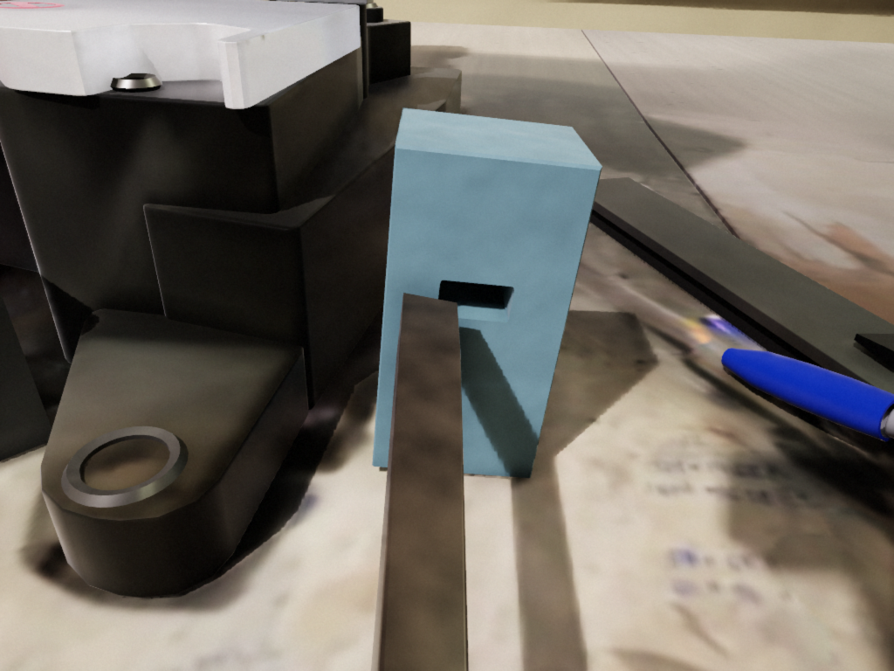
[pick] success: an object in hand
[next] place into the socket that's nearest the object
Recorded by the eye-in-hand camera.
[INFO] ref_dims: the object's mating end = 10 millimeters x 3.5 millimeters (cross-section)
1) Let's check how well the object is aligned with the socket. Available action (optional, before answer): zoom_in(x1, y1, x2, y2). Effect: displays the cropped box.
zoom_in(250, 210, 530, 490)
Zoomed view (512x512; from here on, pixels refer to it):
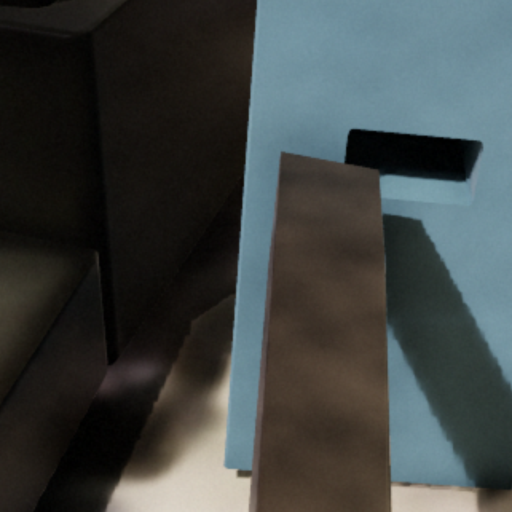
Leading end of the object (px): (329, 163)
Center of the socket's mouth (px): (411, 168)
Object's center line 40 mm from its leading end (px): (321, 450)
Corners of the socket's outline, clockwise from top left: (348, 128), (484, 141), (472, 206), (340, 194)
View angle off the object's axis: 32 deg
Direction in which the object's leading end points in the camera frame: [0.00, -0.57, 0.82]
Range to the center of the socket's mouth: 13.0 cm
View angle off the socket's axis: 27 deg
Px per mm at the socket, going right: 9.4
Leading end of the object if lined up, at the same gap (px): (415, 199)
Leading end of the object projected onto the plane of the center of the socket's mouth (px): (330, 133)
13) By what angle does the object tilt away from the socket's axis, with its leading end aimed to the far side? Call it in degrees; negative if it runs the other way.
-5
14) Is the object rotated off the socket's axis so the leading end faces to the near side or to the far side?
Near side
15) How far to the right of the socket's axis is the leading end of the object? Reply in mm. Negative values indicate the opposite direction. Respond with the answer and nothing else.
-8
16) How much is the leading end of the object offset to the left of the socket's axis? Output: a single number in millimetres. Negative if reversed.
8
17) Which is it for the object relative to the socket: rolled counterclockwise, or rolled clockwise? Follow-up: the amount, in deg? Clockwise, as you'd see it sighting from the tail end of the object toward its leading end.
Clockwise, 6 deg
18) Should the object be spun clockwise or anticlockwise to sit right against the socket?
anticlockwise
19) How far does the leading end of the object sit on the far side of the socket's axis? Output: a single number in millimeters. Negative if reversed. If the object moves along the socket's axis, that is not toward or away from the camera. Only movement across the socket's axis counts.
-5
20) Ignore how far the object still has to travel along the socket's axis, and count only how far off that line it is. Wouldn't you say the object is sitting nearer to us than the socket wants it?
Yes
